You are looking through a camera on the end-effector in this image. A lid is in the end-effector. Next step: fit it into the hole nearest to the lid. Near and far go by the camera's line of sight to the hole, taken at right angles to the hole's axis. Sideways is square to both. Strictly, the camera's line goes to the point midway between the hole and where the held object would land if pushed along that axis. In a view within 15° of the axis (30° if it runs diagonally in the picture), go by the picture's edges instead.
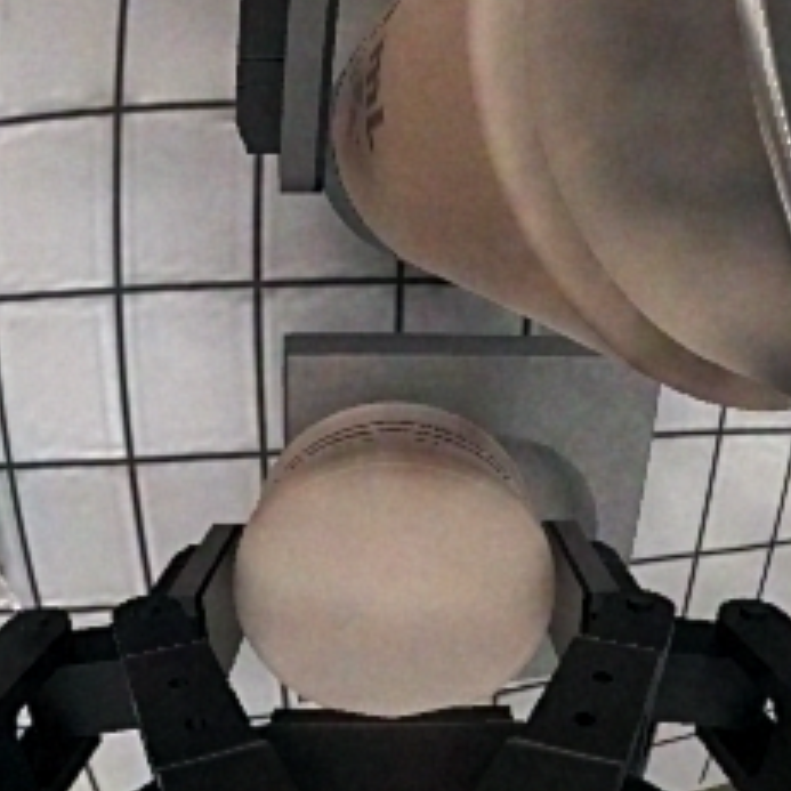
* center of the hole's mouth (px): (488, 550)
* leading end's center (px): (394, 534)
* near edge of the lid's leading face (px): (328, 415)
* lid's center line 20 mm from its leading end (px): (394, 579)
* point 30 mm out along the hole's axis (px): (527, 608)
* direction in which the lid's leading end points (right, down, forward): [-0.08, -0.36, 0.93]
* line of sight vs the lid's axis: 28°
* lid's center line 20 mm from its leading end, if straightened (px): (413, 577)
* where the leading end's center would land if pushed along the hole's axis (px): (381, 503)
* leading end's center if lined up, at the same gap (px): (510, 583)

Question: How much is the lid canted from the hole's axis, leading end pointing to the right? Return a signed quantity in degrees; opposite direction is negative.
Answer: 10

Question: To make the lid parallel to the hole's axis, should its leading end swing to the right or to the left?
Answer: left

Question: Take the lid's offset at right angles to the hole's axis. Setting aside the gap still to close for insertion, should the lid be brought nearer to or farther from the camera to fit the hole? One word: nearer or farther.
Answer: farther

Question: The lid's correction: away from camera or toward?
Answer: Away from the camera.

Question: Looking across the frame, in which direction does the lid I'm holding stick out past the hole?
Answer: To the left.

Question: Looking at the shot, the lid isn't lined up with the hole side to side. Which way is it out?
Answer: Left
